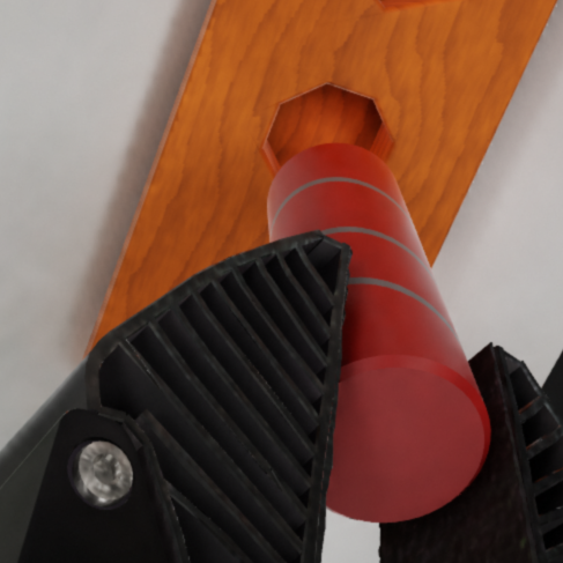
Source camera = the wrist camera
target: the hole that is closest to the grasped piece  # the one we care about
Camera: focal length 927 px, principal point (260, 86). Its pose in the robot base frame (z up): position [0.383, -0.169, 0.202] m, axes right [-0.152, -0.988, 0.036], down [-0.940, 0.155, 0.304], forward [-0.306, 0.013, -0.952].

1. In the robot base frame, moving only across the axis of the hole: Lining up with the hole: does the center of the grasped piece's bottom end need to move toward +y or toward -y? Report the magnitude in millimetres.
-y, 2 mm
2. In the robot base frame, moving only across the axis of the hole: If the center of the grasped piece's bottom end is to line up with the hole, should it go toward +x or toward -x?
-x
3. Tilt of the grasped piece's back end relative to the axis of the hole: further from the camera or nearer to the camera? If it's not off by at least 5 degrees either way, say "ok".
ok
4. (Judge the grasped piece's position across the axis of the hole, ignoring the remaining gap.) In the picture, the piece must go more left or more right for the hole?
More right
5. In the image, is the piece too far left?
Yes
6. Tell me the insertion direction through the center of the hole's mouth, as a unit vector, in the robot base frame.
[0.00, 0.00, -1.00]
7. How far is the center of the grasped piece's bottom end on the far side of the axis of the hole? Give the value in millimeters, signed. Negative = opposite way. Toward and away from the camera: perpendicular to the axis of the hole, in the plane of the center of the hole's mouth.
-2
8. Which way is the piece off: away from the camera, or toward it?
toward
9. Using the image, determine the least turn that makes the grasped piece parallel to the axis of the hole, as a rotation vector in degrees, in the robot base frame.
[1, 1, 0]
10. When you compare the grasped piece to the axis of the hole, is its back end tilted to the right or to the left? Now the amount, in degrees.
Left, 1 degree
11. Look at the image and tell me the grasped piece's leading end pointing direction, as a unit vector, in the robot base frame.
[0.02, -0.01, -1.00]
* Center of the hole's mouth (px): (328, 147)
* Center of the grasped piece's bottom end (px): (333, 201)
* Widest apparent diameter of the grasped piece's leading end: 133 px
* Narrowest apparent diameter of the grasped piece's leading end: 118 px
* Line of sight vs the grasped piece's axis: 27 degrees
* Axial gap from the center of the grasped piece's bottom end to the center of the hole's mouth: 31 mm
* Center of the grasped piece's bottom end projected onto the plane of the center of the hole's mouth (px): (317, 141)
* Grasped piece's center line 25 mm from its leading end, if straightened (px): (350, 269)
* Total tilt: 1 degree
